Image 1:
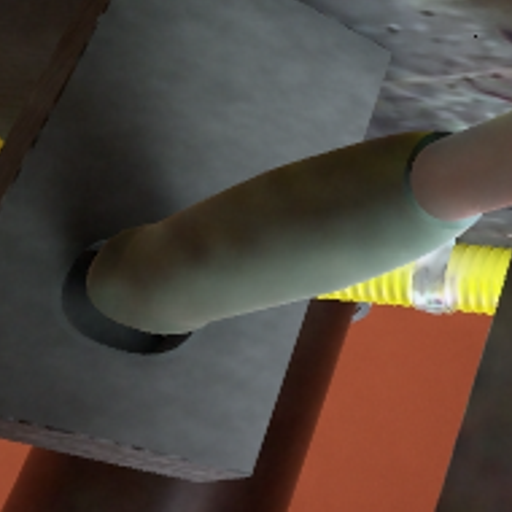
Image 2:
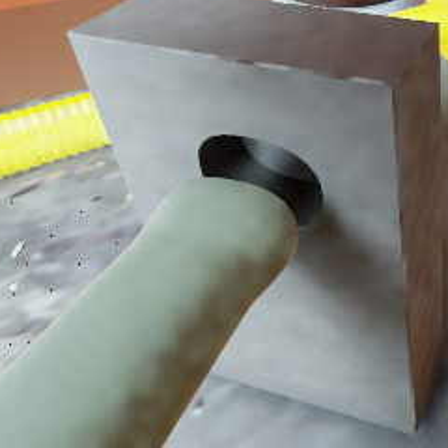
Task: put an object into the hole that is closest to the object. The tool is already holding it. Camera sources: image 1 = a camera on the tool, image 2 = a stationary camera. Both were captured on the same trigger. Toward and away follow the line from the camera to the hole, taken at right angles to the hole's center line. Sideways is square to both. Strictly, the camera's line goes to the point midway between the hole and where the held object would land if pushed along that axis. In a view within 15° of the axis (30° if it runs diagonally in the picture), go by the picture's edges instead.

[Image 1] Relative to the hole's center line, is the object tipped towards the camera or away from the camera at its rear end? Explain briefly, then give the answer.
If it were straight, the object would be seen about 23° from end-on
It's seen about 17° from end-on
Its rear end leans 23 - 17 = 6° towards the camera, so its leading end points away from the camera
Final answer: towards
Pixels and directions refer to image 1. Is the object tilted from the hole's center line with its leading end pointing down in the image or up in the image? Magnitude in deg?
up, 1 degree
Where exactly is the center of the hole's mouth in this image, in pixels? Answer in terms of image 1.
(137, 295)
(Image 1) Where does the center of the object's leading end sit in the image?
(152, 282)
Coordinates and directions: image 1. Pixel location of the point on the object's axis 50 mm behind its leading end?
(242, 252)
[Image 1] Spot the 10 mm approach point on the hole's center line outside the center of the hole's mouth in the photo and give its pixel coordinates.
(157, 288)
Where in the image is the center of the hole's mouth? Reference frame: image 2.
(260, 181)
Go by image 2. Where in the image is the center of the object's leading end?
(241, 215)
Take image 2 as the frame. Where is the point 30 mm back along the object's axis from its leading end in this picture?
(141, 338)
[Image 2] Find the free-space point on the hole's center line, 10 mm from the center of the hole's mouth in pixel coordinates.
(232, 214)
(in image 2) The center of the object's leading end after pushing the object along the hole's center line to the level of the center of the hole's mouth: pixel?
(265, 187)
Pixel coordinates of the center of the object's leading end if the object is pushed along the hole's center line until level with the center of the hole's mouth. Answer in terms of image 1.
(134, 289)
